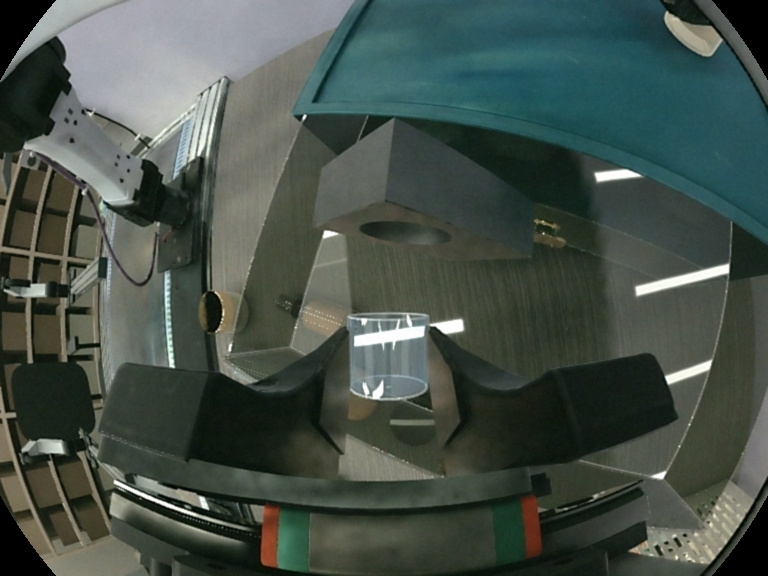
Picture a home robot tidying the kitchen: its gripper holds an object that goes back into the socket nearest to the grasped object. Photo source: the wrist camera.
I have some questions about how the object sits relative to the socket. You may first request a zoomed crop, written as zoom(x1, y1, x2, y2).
zoom(230, 160, 500, 430)
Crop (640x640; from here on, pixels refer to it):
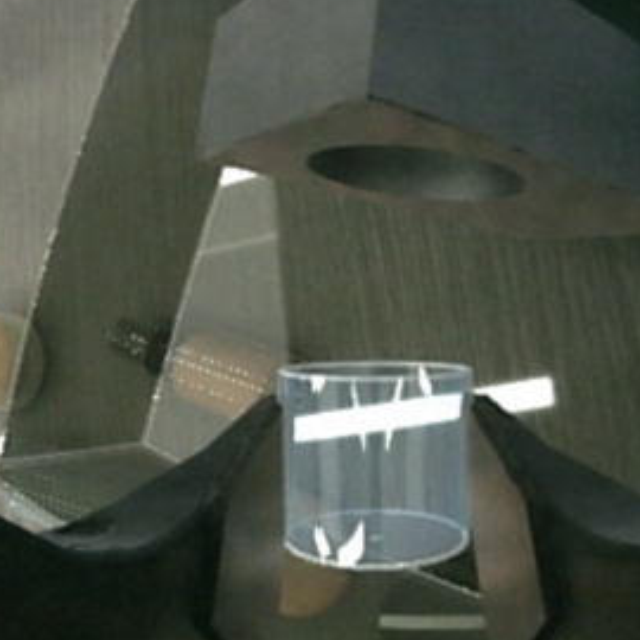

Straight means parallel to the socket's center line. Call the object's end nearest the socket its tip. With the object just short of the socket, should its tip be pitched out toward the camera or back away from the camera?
Back away from the camera

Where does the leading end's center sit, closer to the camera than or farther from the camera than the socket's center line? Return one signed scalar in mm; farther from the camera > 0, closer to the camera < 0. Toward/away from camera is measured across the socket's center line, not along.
+10

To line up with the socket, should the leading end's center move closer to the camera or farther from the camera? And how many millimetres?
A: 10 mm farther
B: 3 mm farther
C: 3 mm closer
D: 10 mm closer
D

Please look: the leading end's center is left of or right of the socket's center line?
Left

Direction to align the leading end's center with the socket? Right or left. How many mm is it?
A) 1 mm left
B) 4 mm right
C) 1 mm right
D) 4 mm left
B

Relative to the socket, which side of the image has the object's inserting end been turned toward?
Left

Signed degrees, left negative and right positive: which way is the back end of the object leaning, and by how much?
+7°
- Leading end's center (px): x=374, y=368
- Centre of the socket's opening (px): x=416, y=176
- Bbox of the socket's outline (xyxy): [305, 145, 526, 200]
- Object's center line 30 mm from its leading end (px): x=375, y=514
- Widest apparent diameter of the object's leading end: 194 px
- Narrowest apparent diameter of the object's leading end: 16 px
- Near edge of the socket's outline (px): x=421, y=147
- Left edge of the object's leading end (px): x=278, y=368
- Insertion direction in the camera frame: [0.11, -0.99, 0.04]
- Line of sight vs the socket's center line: 77°
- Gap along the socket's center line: 37 mm
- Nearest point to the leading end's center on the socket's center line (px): x=394, y=373
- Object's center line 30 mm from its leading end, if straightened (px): x=358, y=514
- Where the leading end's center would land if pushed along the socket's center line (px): x=395, y=185
